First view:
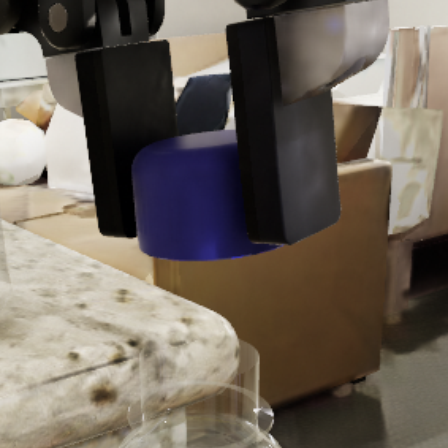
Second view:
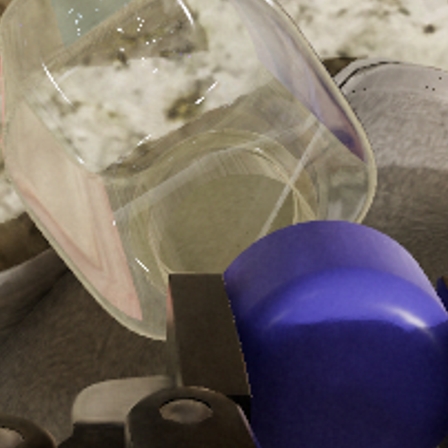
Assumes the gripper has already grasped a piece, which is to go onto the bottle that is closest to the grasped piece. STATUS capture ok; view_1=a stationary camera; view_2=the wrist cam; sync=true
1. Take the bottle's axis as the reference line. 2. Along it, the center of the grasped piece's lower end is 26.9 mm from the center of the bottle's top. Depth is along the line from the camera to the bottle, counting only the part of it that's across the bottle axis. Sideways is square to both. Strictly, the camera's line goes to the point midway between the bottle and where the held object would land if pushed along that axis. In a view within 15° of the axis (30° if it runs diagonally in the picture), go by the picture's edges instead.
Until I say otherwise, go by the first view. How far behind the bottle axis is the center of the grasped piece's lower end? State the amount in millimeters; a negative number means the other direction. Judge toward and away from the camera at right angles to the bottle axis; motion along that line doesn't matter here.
-4.3
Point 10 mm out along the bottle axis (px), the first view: [197, 311]
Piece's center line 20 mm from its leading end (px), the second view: [348, 396]
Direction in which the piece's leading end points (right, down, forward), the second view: [-0.03, -0.32, 0.95]
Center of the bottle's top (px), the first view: [198, 354]
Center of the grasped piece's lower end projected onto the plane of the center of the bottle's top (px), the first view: [218, 362]

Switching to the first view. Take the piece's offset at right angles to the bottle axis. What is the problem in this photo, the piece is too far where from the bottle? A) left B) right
B

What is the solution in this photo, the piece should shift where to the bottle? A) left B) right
A
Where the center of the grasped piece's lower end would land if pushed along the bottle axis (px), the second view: [278, 257]
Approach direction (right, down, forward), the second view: [-0.10, -0.30, 0.95]
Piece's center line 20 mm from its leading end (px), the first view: [208, 139]
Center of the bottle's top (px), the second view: [240, 252]
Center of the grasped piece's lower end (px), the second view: [319, 326]
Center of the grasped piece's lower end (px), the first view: [217, 239]

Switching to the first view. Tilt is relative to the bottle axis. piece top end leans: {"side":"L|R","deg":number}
{"side":"L","deg":4}

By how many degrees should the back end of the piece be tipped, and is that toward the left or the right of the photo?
4°, toward the right.
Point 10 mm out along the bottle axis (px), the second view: [253, 275]
